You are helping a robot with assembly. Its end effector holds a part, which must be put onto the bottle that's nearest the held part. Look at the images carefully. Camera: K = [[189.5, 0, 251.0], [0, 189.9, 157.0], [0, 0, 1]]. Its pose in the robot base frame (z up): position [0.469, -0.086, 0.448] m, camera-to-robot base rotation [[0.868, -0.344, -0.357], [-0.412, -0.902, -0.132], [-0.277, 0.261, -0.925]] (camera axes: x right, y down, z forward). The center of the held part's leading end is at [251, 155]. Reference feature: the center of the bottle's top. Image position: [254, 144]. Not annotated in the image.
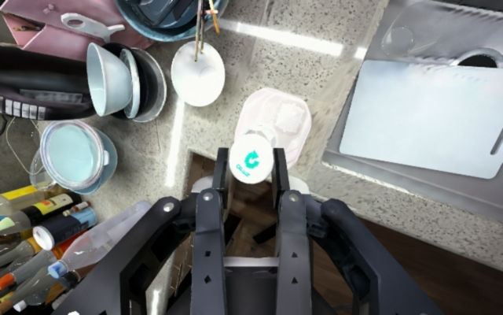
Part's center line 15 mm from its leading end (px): [251, 159]
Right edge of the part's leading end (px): [272, 155]
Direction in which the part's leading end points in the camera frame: [-0.01, -0.24, 0.97]
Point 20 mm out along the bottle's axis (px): [247, 150]
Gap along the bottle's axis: 7.8 mm
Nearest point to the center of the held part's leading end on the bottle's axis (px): [252, 146]
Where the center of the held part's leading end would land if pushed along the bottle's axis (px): [254, 152]
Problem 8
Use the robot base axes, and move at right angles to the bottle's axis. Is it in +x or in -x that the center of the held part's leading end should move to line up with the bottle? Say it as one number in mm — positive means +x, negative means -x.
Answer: +3.3
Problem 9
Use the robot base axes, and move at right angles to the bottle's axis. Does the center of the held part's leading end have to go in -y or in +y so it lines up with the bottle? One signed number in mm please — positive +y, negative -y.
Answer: +5.8
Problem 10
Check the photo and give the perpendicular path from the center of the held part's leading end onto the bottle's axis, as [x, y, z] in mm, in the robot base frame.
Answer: [3.3, 5.8, 0.0]
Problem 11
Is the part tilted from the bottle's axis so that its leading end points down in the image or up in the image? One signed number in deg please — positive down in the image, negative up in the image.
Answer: +2
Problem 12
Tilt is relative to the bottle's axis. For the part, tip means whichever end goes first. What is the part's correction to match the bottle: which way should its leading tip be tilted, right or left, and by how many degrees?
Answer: Right, 17 degrees
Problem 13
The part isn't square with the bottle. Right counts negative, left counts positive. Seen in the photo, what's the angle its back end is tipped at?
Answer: -17°
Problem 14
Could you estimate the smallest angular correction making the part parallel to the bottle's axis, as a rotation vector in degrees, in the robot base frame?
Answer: [-5, -16, 0]
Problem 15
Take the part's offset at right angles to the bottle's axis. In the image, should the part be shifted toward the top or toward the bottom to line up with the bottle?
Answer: Toward the top
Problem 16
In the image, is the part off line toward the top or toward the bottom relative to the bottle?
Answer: Toward the bottom
